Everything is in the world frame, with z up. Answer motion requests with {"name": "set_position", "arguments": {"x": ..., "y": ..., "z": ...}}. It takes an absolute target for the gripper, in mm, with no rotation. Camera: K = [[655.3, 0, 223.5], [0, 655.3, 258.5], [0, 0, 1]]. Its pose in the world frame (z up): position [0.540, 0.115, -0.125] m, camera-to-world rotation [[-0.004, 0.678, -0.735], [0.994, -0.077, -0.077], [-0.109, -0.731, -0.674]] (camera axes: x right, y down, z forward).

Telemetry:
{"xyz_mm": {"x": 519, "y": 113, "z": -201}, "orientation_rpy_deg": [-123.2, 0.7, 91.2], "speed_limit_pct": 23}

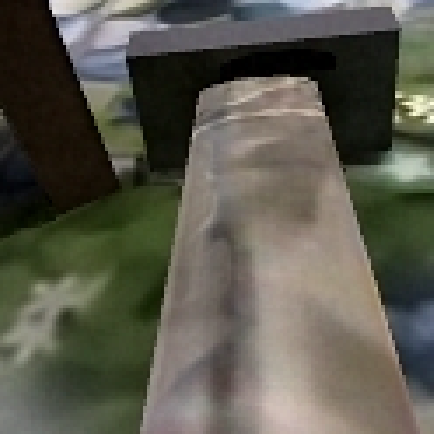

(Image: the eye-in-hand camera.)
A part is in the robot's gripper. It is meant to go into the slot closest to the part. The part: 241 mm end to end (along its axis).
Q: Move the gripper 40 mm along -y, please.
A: {"name": "set_position", "arguments": {"x": 519, "y": 73, "z": -201}}
